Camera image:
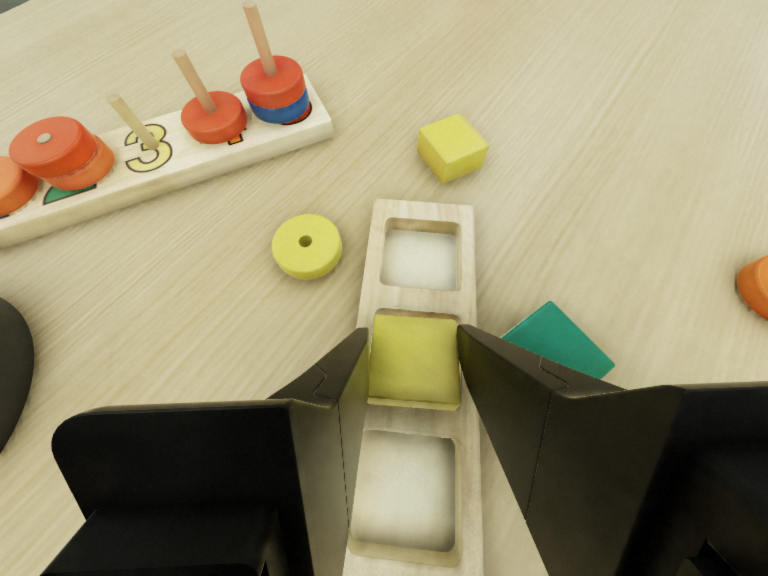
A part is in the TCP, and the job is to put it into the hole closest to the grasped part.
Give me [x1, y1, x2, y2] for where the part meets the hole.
[290, 270, 550, 530]
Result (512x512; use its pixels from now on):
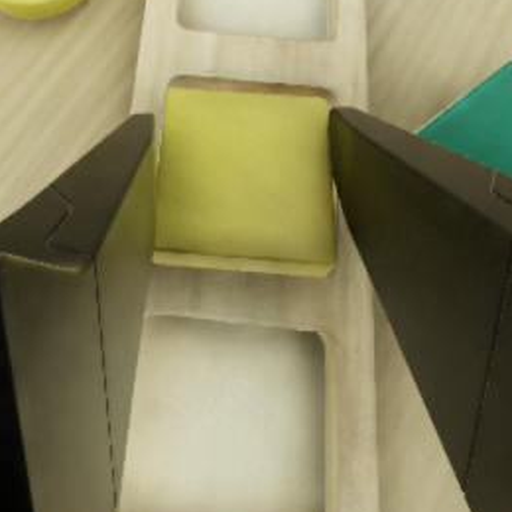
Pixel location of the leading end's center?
(240, 187)
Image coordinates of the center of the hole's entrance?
(246, 165)
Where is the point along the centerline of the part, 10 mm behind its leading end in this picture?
(244, 168)
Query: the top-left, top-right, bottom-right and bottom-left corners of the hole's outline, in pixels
(166, 72), (338, 88), (338, 272), (144, 251)
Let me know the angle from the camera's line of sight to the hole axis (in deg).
12°
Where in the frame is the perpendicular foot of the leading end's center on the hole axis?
(251, 154)
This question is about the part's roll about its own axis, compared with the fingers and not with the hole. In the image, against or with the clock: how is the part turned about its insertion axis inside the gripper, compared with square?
with the clock
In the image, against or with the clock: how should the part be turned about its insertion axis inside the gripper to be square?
against the clock
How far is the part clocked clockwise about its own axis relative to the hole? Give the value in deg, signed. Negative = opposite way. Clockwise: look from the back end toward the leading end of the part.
-2
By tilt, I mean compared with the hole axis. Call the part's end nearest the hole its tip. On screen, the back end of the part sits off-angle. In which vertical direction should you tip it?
Down
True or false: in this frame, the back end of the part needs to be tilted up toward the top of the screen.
False
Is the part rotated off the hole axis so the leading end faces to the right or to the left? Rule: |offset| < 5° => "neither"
neither
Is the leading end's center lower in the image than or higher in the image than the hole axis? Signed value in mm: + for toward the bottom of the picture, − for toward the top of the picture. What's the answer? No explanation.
6
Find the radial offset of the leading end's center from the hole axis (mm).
7 mm
